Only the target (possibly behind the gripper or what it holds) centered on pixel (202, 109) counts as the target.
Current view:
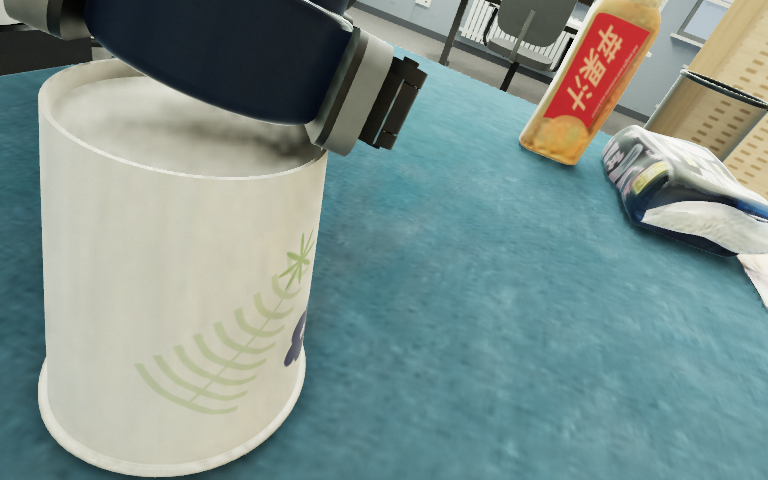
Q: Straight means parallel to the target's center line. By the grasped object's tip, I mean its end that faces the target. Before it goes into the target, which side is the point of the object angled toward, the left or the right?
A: It's angled toward the left.

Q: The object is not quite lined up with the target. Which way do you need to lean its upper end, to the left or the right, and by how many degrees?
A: To the left, 12.7°

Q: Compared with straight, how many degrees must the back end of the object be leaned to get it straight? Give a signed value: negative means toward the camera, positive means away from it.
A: -6.3°

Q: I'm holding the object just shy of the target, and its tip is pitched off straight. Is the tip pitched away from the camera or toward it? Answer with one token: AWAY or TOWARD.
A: TOWARD

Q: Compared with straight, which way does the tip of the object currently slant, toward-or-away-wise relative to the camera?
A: Toward the camera

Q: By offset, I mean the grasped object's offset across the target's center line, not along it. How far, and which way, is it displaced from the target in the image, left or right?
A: 1.3 mm right

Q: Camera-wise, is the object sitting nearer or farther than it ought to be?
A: nearer

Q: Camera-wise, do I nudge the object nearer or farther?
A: farther
